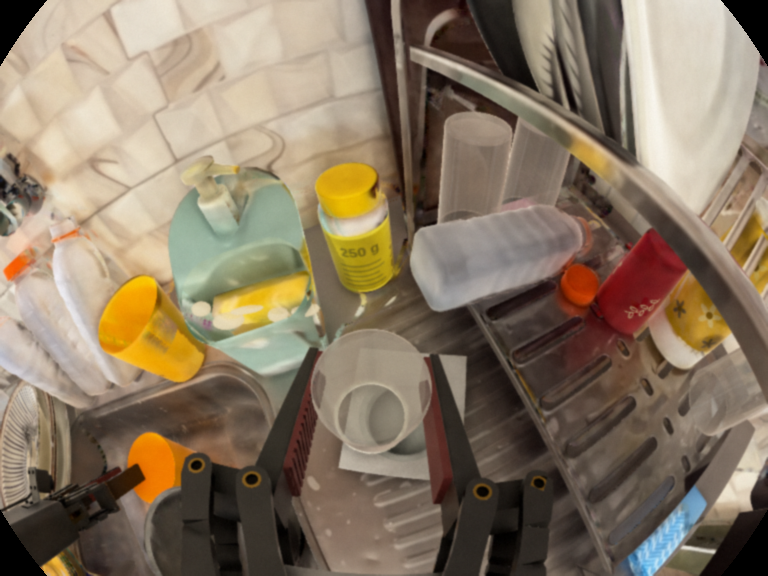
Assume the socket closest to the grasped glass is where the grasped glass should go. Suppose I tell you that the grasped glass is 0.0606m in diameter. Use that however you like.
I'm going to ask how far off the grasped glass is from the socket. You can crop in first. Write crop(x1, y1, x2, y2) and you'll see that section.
crop(260, 280, 490, 510)
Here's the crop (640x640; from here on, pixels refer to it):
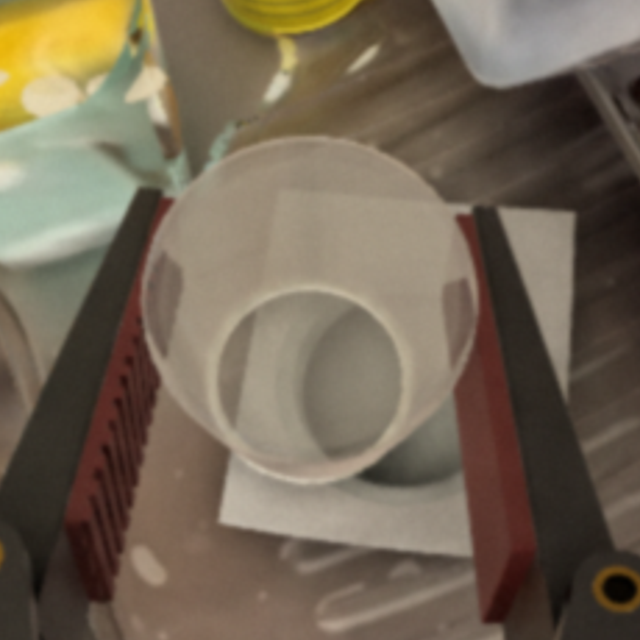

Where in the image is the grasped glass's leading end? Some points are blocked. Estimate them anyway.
(310, 379)

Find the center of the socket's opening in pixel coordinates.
(403, 379)

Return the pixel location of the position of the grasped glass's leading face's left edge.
(205, 377)

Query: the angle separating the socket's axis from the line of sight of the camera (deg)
11

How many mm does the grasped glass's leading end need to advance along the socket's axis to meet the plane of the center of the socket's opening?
Hard to tell when looking along the axis: probably 0 to 19 mm. A look from the side would help.

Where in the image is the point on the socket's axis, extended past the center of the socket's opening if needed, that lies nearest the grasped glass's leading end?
(402, 373)

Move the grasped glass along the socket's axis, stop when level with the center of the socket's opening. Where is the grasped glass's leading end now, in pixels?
(314, 385)

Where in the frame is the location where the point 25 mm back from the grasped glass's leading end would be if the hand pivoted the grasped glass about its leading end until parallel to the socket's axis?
(297, 362)

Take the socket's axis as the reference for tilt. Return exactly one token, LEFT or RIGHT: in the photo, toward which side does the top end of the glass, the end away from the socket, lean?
RIGHT

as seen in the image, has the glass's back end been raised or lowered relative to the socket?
it's been lowered.

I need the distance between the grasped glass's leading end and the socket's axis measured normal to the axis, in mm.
26.5

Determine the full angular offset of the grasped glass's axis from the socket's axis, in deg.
9
